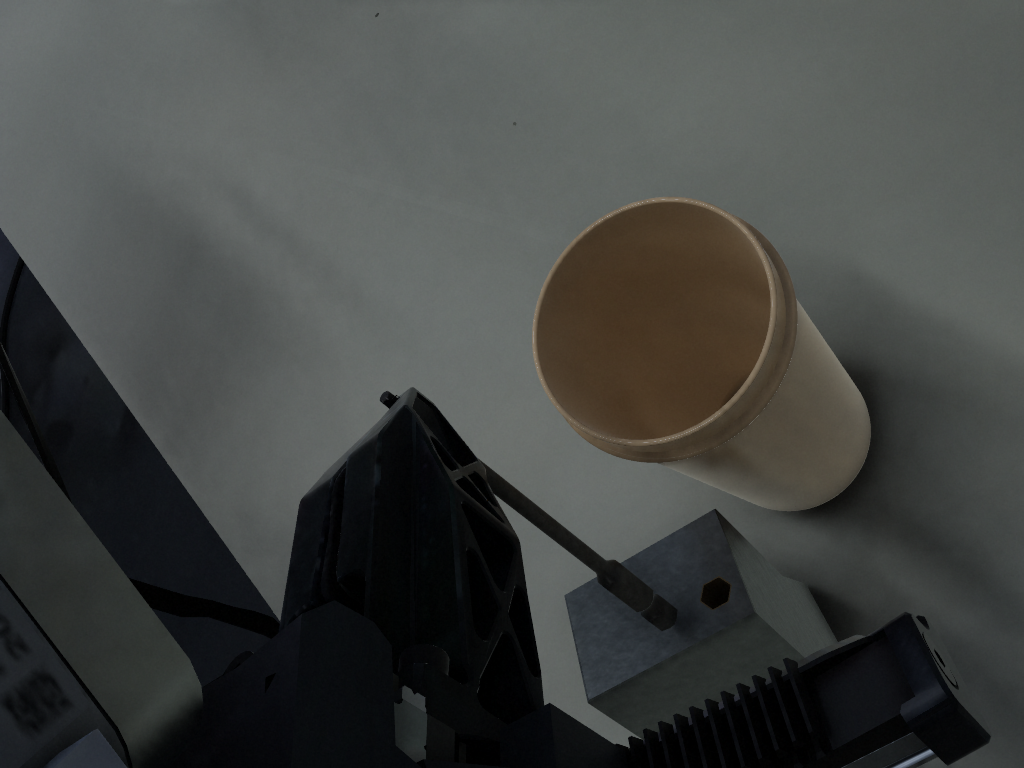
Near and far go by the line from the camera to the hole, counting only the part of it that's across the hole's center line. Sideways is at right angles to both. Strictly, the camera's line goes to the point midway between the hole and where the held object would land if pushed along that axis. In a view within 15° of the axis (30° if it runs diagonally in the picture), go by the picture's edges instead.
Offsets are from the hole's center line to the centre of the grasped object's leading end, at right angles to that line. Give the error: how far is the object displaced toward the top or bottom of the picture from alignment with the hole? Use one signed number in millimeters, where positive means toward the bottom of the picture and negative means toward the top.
+12.1 mm
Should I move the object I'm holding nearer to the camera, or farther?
I should move it nearer.
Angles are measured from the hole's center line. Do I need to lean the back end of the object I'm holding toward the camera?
No.
